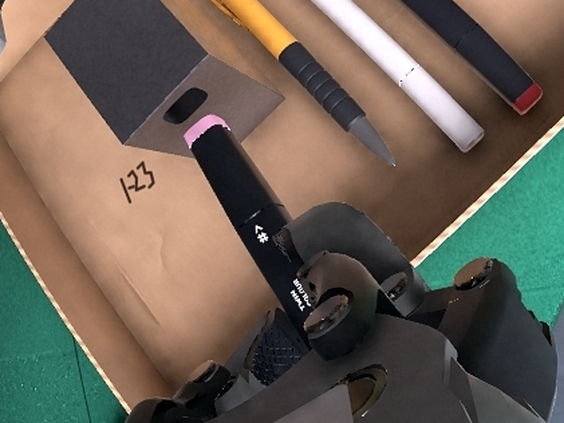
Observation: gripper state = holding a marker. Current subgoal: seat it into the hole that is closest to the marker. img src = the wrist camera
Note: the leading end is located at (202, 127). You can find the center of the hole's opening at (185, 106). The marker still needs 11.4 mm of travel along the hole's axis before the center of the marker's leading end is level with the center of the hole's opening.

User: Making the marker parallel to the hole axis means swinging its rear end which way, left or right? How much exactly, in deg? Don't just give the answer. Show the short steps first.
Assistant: Leading end at (202, 127)
50 mm back along its center line: (284, 255)
If it were straight, that would be at (301, 245)
The difference has a component of 19.5 px left
At about 3.36 px/mm, that's 19.5 / 3.36 = 5.8 mm
Its rear end leans asin(5.8 / 50) = 7° that way, so its leading end points right
=> 7 degrees right
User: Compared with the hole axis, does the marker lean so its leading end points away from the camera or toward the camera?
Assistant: Away
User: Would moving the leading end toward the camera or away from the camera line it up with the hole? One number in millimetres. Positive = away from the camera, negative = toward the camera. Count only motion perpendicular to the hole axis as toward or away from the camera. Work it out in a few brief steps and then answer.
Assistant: Leading end at (202, 127), hole at (185, 106)
Gap along the axis ≈ 11.4 mm
Pushed straight in, it lands at (182, 102)
Its miss has a component of 4.6 px toward the camera
Scale that way ≈ 1.32 px/mm
Offset = 4.6 / 1.32 = 3.5 mm
=> 3.5
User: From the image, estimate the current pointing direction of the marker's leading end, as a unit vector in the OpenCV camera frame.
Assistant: [-0.52, -0.81, 0.27]
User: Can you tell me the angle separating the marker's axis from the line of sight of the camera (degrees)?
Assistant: 63
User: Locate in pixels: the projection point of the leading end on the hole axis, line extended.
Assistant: (205, 130)
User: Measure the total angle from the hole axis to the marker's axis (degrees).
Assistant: 8
